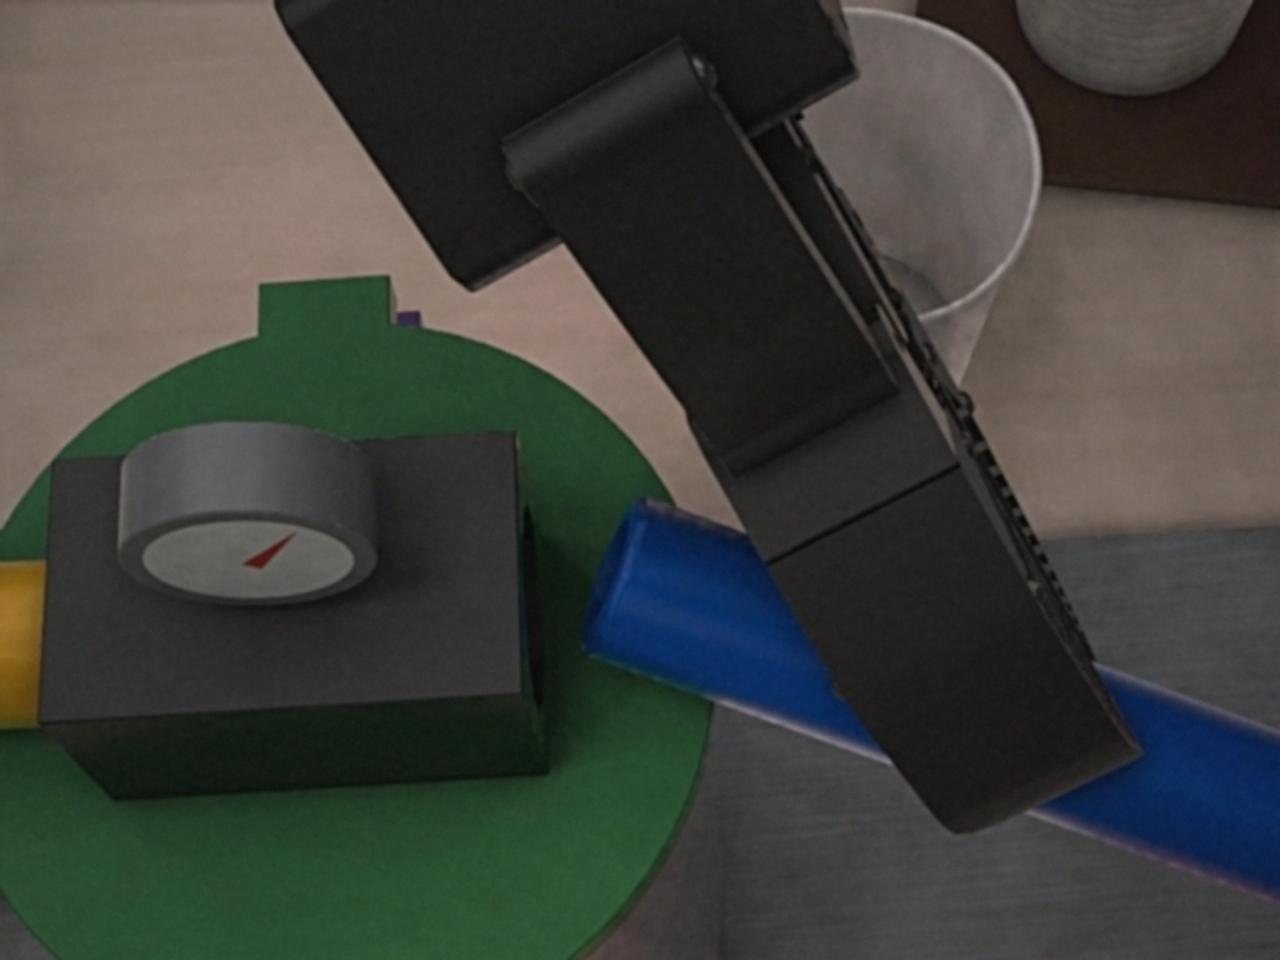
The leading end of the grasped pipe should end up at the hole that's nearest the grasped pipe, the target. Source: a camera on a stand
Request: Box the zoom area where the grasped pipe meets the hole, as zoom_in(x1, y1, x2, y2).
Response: zoom_in(390, 350, 830, 790)
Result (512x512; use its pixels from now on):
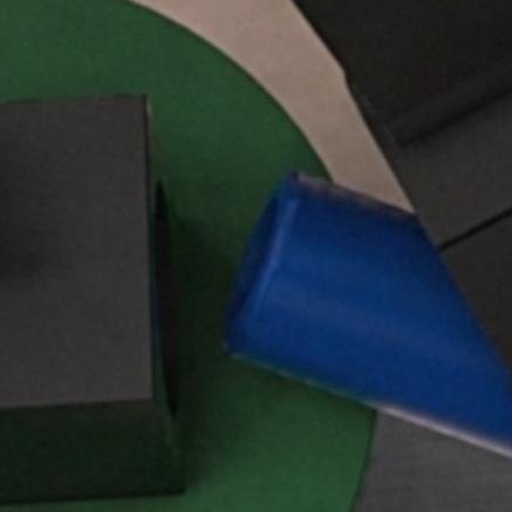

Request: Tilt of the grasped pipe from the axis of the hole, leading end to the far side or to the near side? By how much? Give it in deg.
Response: 12 degrees to the near side

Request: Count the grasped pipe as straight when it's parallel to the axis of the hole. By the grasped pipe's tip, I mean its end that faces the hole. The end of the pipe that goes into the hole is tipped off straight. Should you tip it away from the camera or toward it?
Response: away

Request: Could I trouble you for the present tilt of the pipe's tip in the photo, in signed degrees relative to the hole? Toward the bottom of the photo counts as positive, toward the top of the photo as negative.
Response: -23°

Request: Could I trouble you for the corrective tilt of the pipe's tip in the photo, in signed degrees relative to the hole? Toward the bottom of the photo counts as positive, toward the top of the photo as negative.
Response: +23°

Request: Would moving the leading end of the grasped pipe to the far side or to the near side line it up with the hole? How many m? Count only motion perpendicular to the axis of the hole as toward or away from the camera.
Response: 0.0013 m to the far side
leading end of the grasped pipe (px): (253, 259)
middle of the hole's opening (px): (165, 300)
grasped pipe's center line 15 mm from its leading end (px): (369, 301)
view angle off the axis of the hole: 85 degrees
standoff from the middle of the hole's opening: 0.0110 m
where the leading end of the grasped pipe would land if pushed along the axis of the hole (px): (162, 265)
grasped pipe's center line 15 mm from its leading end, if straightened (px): (378, 250)
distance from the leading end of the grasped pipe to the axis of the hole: 0.0045 m
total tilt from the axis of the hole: 26 degrees
